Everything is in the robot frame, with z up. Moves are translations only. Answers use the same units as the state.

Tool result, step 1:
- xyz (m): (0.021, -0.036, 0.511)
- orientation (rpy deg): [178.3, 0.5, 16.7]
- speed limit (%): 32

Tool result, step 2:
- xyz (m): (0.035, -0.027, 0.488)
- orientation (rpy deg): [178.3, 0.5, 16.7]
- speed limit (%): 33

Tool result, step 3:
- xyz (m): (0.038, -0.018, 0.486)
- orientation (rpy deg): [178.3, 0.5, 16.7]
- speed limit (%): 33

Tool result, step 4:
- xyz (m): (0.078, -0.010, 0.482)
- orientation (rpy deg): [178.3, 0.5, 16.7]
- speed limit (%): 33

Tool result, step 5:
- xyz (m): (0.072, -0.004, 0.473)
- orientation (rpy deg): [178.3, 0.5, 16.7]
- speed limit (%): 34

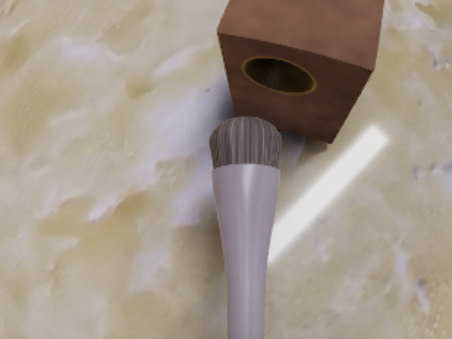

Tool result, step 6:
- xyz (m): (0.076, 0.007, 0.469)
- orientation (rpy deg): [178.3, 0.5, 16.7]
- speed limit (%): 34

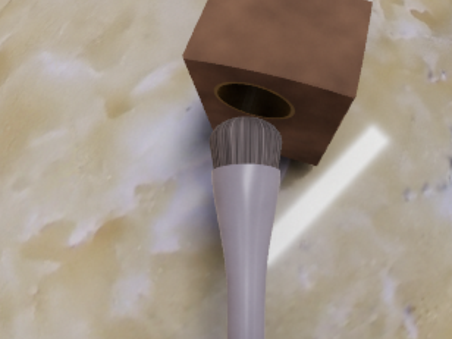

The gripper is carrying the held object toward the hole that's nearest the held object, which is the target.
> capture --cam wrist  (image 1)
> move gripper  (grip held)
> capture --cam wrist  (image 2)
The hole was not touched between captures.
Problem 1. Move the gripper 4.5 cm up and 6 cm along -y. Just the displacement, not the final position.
(0.000, -0.060, 0.045)
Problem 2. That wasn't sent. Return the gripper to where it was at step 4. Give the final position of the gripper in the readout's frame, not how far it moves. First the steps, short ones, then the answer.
Now at (0.076, 0.007, 0.469)
Move by (0.002, -0.017, 0.013)
x: 0.076 + 0.002 = 0.078
y: 0.007 - 0.017 = -0.010
z: 0.469 + 0.013 = 0.482
Answer: (0.078, -0.010, 0.482)
